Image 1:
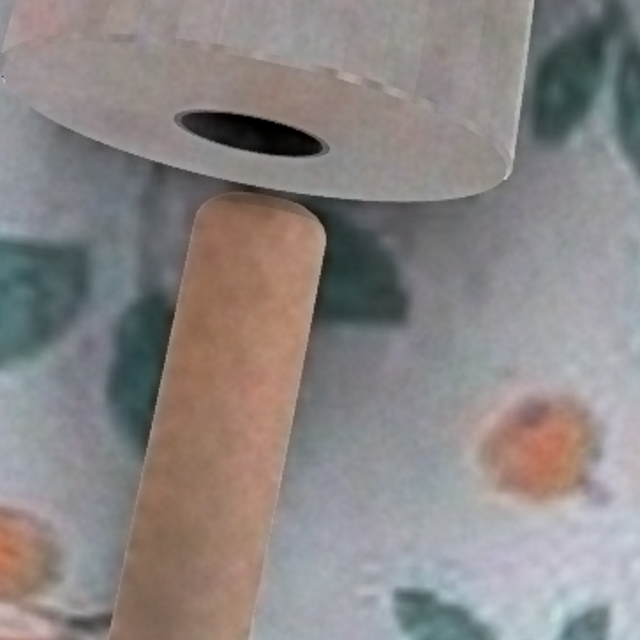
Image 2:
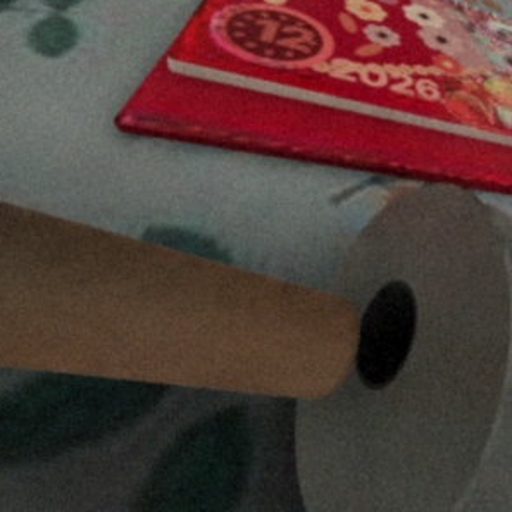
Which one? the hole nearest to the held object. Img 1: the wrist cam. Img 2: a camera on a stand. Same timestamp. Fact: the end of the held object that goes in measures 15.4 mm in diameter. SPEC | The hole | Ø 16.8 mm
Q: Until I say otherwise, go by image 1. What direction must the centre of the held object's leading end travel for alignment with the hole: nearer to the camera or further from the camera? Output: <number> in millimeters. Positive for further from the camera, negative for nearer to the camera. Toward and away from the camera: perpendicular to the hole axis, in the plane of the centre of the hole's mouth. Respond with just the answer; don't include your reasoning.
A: -2.6
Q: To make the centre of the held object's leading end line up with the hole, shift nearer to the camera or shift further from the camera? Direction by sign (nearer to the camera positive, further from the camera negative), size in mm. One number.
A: 2.6
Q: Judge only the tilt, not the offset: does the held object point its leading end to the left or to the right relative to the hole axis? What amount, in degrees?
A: 1° left
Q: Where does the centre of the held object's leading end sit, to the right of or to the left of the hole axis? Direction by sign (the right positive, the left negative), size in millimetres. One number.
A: 3.2
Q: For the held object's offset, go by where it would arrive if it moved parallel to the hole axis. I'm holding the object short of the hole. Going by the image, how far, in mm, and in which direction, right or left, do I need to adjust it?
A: 3.2 mm, left
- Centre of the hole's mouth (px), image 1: (251, 135)
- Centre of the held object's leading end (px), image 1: (267, 195)
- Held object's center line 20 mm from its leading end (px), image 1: (234, 363)
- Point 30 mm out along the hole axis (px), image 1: (198, 390)
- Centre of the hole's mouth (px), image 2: (384, 331)
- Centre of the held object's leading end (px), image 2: (346, 348)
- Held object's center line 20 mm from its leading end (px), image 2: (229, 325)
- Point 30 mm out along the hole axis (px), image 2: (217, 289)
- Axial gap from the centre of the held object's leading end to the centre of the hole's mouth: 6.1 mm
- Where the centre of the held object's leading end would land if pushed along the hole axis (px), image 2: (375, 354)
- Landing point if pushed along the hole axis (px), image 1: (277, 145)
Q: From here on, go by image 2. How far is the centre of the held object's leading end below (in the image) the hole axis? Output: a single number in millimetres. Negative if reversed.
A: 4.0
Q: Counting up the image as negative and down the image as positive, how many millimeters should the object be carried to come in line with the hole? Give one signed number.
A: -4.0 mm
